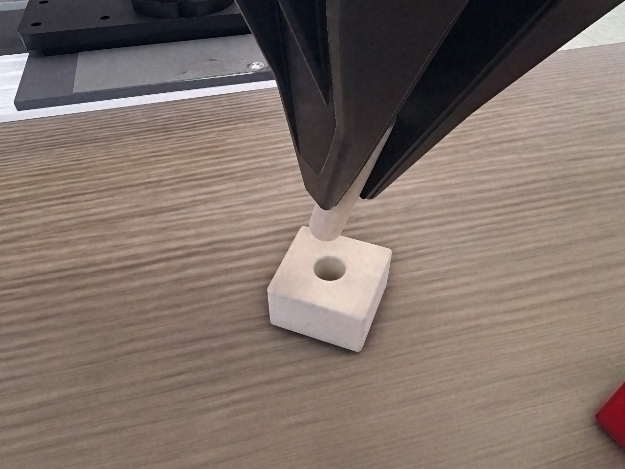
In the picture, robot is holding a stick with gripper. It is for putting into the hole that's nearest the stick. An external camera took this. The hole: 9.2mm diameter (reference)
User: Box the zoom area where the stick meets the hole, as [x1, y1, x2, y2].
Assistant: [250, 170, 380, 300]
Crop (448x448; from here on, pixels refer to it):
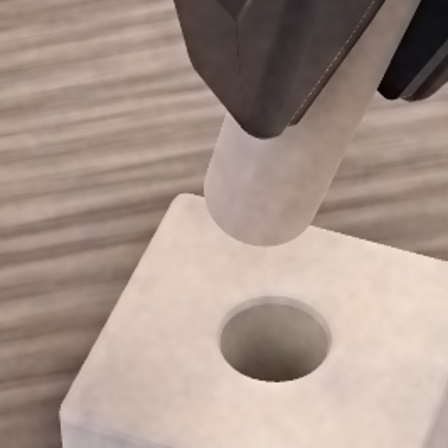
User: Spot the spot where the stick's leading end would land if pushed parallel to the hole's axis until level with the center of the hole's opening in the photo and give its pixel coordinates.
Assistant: [255, 343]
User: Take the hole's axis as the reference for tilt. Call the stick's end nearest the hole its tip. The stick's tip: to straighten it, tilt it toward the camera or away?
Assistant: Toward, by 20.8°.
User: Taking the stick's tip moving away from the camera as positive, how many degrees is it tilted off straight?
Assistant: 20.8°
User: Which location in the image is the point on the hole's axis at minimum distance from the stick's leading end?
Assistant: [280, 188]
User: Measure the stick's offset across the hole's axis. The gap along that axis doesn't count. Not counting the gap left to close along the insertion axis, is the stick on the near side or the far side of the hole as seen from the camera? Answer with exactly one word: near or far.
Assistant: near
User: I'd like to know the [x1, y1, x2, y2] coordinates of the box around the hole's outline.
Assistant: [218, 295, 329, 377]
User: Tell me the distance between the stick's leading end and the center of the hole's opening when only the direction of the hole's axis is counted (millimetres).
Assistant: 17.2 mm
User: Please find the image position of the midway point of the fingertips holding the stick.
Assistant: [316, 83]
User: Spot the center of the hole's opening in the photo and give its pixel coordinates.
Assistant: [274, 335]
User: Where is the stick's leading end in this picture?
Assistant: [259, 195]
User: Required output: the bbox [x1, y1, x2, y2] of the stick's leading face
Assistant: [202, 144, 316, 248]
